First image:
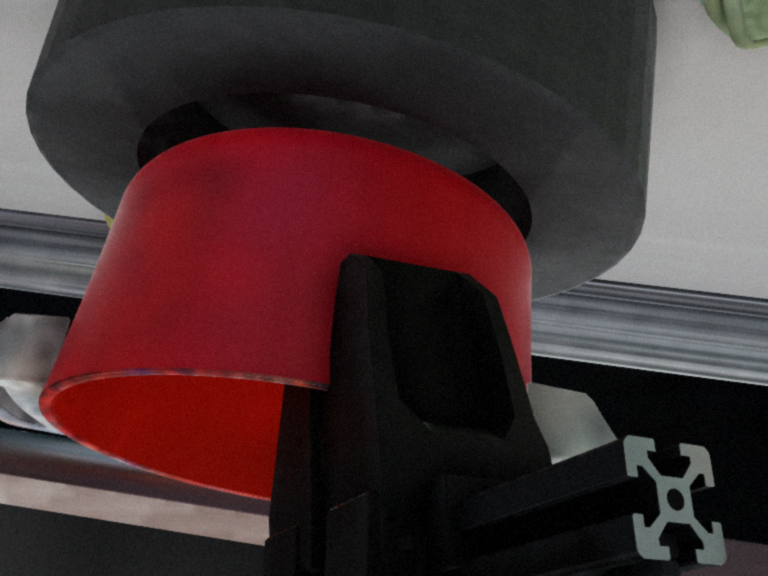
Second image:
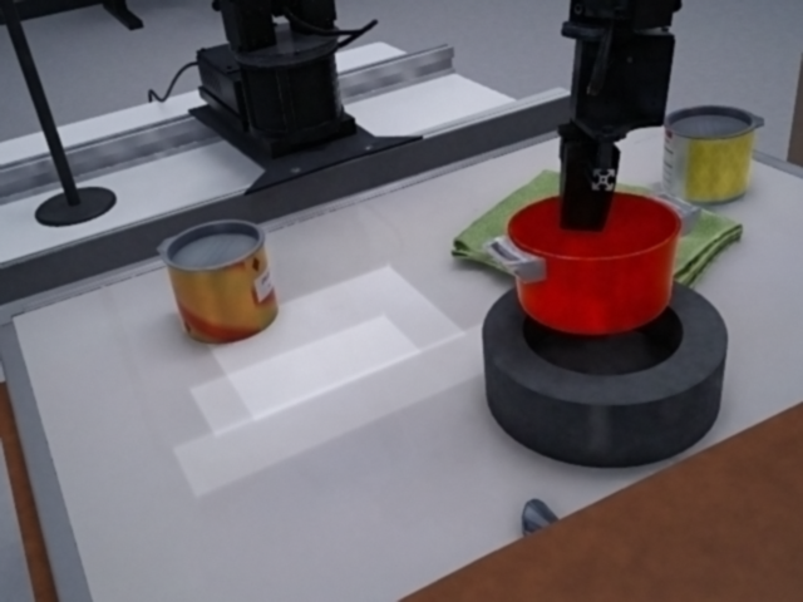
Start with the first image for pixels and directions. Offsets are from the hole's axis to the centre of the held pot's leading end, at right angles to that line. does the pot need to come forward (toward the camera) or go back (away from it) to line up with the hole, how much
back, 10 mm
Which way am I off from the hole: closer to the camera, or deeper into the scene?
Closer to the camera.
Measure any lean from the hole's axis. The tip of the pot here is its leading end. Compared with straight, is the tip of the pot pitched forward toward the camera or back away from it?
The tip is pitched back away from the camera.
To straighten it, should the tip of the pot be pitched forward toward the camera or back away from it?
The tip should be pitched forward toward the camera.
